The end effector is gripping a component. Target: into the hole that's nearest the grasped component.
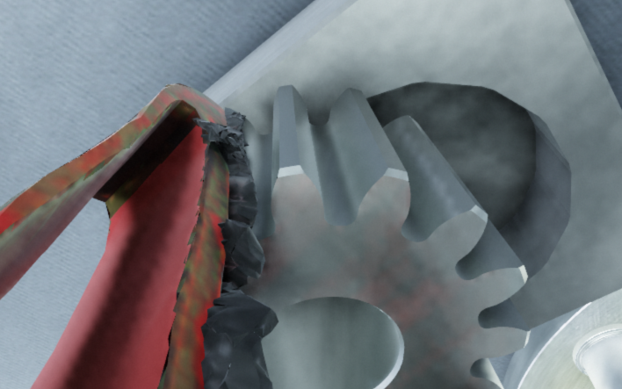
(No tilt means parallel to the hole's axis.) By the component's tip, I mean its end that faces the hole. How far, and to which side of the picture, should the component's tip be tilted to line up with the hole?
7° to the right
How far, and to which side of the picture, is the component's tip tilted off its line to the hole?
7° to the left
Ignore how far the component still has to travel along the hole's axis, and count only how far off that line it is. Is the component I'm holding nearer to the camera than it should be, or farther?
It's nearer than it should be.
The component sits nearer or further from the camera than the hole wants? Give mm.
Nearer, 4.1 mm.
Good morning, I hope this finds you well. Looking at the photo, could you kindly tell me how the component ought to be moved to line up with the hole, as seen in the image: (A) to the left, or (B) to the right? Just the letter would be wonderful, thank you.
B
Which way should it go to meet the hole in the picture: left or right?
Right
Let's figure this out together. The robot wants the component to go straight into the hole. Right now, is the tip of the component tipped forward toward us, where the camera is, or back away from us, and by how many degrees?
Back away from us, 3 degrees.
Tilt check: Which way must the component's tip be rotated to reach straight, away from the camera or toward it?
The tip must be rotated 3° toward the camera.
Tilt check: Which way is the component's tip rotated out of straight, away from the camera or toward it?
The tip is rotated 3° away from the camera.
